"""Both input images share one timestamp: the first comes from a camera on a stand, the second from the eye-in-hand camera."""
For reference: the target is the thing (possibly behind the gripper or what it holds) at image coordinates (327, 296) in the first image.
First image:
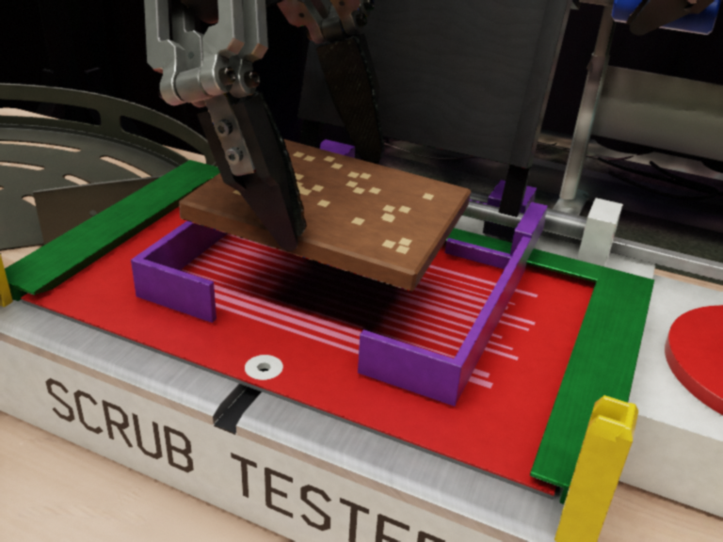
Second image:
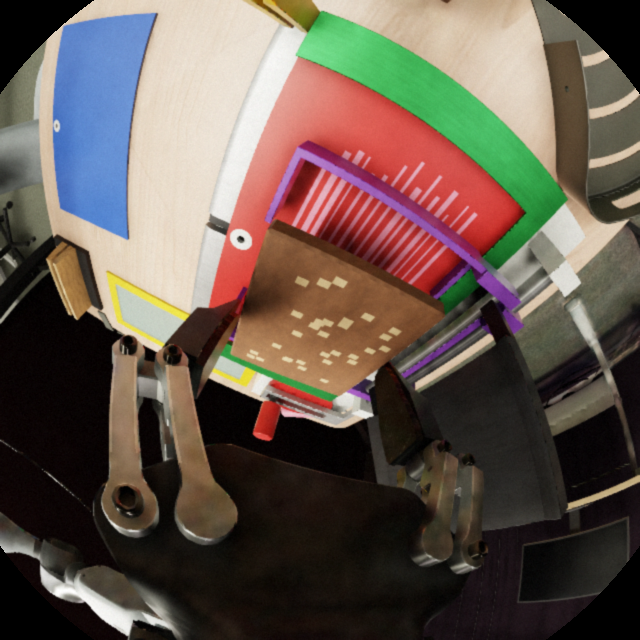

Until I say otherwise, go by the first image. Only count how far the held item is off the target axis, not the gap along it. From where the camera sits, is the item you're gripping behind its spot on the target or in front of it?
Behind

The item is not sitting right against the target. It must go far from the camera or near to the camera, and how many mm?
Near to the camera, by 6.1 mm.

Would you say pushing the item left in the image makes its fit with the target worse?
No

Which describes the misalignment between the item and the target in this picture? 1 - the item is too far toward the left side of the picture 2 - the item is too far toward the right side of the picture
2

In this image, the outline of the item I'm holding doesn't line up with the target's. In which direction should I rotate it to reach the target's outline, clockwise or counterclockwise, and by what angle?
Clockwise, 2.7°.

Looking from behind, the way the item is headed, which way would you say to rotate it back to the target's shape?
Clockwise.

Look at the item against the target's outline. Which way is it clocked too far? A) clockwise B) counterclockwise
B

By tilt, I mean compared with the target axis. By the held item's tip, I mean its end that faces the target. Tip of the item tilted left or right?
Left
